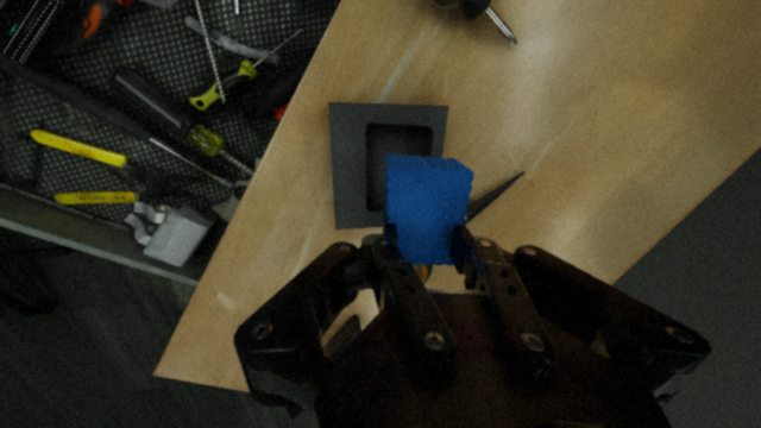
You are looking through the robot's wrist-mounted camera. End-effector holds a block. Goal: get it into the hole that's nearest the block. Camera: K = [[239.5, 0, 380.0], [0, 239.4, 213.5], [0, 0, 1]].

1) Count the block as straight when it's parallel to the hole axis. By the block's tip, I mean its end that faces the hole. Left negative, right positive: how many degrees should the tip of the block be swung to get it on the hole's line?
-10°
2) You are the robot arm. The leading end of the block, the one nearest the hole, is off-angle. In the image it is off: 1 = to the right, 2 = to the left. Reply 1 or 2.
1
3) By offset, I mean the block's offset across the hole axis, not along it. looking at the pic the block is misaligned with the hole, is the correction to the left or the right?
to the left
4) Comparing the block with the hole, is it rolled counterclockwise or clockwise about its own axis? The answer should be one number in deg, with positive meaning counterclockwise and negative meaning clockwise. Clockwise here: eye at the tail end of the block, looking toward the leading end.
0
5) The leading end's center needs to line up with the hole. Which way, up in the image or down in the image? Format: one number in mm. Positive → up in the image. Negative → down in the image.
14.8
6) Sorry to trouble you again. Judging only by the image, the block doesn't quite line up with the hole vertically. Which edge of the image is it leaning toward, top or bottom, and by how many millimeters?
Bottom, 14.8 mm
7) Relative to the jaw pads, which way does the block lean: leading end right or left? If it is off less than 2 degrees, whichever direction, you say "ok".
ok
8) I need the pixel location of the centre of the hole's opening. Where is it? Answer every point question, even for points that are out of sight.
(398, 170)
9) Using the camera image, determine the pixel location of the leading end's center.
(417, 201)
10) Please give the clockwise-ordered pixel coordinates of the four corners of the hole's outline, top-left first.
(365, 123), (434, 124), (425, 209), (365, 212)
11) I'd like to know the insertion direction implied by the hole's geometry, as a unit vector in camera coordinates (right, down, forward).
[-0.18, -0.40, 0.90]
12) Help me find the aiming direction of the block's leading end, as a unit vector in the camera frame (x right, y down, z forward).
[-0.01, -0.41, 0.91]
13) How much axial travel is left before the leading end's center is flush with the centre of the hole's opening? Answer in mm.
Hard to tell at this size: probably 27 to 47 mm. A closer look would help.
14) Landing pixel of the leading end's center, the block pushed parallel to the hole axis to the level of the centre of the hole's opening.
(405, 188)
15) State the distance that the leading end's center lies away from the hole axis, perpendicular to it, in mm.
16.2 mm
